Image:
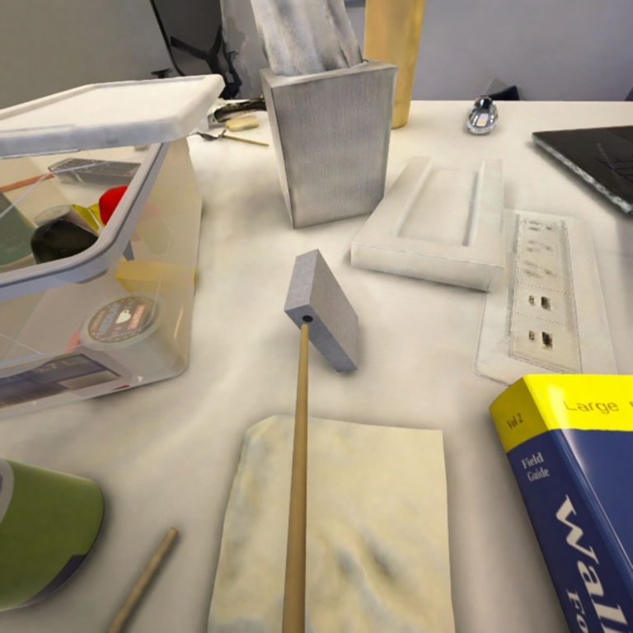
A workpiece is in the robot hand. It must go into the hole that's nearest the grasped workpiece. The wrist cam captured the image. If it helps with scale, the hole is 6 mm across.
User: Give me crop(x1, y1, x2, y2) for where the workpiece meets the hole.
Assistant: crop(260, 280, 360, 380)
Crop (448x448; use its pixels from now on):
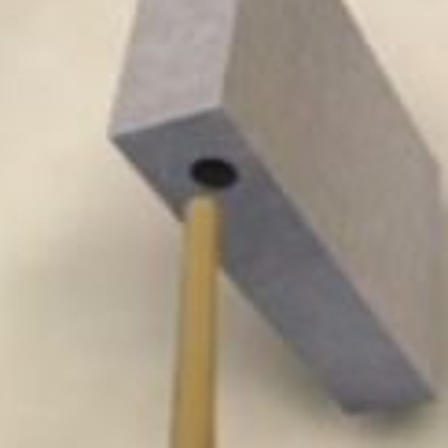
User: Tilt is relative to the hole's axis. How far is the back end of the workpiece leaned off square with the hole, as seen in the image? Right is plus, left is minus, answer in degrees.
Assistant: 5°
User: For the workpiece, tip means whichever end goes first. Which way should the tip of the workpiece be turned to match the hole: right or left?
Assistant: Right
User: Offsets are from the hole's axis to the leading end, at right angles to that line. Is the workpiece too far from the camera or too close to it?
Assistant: Too close to the camera, by 3.2 mm.
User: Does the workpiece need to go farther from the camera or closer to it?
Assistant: Farther from the camera, by 3.2 mm.
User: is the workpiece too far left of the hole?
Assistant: yes
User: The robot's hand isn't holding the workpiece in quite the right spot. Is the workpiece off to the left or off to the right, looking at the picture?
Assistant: It's off to the left.
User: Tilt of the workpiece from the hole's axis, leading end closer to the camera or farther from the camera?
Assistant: Farther
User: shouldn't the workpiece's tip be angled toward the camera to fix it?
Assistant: yes
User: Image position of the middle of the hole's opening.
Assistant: (214,173)
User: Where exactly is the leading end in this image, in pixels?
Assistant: (201,207)
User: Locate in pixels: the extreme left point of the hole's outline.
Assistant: (189,169)
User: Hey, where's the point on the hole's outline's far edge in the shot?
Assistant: (211,188)
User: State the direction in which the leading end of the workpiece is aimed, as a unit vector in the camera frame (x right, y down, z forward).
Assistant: [-0.01, -0.66, 0.75]
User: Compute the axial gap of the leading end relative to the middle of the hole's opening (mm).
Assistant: 7.7 mm
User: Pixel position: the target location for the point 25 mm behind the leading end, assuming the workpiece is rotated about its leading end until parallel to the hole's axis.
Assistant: (169,402)
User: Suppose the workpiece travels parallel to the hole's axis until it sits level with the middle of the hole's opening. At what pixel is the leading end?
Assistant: (209,155)
